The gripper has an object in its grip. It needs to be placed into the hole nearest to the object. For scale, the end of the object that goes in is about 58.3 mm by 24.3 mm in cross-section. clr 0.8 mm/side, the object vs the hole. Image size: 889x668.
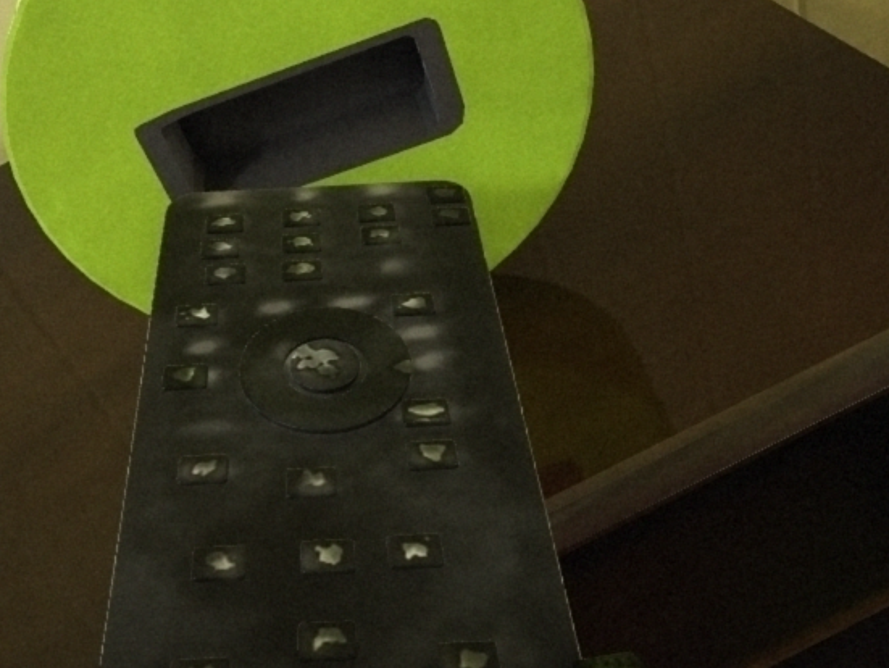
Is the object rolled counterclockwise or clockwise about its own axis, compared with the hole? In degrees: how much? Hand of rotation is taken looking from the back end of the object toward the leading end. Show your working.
Across its leading end, its midline runs from (184, 235) to (455, 221)
Matched to the hole, that would run from (194, 265) to (450, 190)
So it's rolled about 17° clockwise
Answer: Clockwise, 17 degrees

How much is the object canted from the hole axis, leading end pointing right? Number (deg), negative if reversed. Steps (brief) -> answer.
Leading end at (319, 228)
50 mm back along its center line: (328, 418)
If it were straight, that would be at (352, 414)
The difference has a component of 24.2 px left
At about 6.18 px/mm, that's 24.2 / 6.18 = 3.9 mm
Its back end leans asin(3.9 / 50) = 4° that way, so its leading end points right
Answer: 4

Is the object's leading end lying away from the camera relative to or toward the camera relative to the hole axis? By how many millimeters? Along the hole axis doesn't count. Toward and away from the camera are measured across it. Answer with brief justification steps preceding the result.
Leading end at (319, 228), hole at (303, 126)
Gap along the axis ≈ 36.4 mm
Pushed straight in, it lands at (302, 132)
Its miss has a component of 5.5 px away from the camera
Scale that way ≈ 3.75 px/mm
Offset = 5.5 / 3.75 = 1.5 mm
Answer: Away, 1.5 mm

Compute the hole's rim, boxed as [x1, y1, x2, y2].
[157, 32, 445, 212]

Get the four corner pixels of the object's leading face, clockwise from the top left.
(177, 190), (457, 176), (453, 265), (190, 278)

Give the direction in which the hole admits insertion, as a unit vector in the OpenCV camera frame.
[-0.10, -0.58, 0.81]

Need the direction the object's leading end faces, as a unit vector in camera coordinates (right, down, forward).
[-0.02, -0.60, 0.80]

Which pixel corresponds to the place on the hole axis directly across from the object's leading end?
(320, 222)
